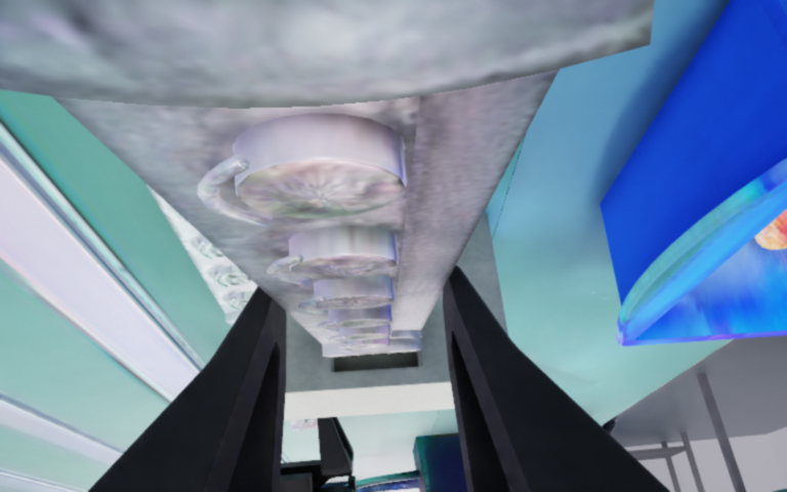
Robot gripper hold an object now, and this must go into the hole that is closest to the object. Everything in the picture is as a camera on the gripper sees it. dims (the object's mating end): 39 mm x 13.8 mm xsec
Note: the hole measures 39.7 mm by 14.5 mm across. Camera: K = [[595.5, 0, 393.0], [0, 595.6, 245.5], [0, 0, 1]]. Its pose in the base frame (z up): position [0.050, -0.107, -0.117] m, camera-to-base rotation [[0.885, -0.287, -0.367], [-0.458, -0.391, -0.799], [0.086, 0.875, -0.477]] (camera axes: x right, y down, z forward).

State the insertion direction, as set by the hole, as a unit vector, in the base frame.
[-0.48, -0.88, 0.00]

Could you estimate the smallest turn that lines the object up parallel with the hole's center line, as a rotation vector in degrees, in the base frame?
[-12, 7, -2]

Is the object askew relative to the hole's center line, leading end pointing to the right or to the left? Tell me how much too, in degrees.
1 degree right

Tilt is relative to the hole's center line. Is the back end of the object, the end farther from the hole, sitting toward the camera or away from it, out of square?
Toward the camera

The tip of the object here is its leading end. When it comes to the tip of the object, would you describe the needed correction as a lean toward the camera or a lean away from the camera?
Toward

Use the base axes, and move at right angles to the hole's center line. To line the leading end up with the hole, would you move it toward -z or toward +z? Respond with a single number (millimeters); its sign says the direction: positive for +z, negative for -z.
0

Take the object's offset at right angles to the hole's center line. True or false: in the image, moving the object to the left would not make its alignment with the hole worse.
False

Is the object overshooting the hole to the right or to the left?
left

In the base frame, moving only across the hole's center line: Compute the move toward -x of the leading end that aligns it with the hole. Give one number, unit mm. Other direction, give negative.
-1

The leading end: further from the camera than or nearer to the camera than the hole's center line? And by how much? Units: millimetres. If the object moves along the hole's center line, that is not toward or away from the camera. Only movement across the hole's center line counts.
0 mm
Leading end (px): [371, 337]
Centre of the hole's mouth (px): [376, 353]
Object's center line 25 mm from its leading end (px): [370, 330]
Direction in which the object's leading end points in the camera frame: [-0.01, 0.25, 0.97]
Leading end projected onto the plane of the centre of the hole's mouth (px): [372, 352]
